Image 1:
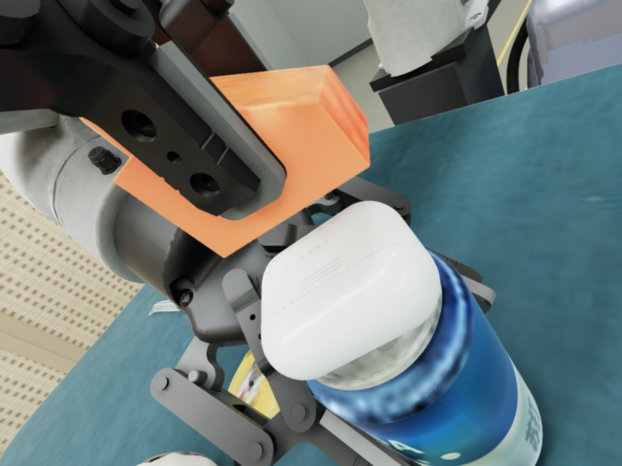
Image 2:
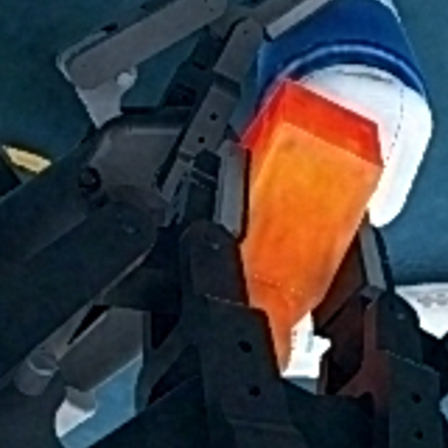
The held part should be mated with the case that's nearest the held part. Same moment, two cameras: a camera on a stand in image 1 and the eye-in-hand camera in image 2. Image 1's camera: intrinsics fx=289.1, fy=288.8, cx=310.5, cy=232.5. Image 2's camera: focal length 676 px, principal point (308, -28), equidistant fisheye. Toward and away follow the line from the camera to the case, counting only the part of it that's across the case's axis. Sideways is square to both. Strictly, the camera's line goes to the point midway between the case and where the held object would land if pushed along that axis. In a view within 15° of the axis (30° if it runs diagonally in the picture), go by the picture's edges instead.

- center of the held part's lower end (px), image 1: (292, 192)
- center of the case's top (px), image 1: (317, 262)
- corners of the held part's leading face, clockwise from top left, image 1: (246, 207), (368, 118), (371, 166), (224, 259)
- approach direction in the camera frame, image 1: [0.58, 0.63, 0.52]
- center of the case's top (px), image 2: (354, 172)
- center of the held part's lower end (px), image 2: (276, 175)
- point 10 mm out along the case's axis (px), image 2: (358, 191)
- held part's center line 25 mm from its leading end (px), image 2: (273, 235)
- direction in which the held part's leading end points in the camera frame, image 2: [-0.01, -0.39, 0.92]
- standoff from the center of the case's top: 10.7 mm
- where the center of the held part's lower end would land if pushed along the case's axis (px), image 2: (275, 154)
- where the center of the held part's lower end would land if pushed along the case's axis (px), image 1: (310, 213)
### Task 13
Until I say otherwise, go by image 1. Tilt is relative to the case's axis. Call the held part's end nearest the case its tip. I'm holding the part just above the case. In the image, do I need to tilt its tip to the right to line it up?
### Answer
No
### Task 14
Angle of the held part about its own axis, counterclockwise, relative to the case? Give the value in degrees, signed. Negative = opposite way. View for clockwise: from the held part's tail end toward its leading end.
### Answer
-17
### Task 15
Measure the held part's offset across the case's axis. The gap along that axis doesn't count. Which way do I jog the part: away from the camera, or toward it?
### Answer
toward
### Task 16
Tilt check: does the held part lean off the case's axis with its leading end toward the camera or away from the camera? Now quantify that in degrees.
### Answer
3° toward
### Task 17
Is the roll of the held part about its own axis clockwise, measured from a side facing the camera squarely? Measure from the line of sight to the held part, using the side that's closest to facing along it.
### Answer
yes
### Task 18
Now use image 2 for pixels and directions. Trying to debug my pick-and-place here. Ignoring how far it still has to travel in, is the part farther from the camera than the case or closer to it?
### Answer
Closer
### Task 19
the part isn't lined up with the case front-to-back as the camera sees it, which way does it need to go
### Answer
back, away from the camera
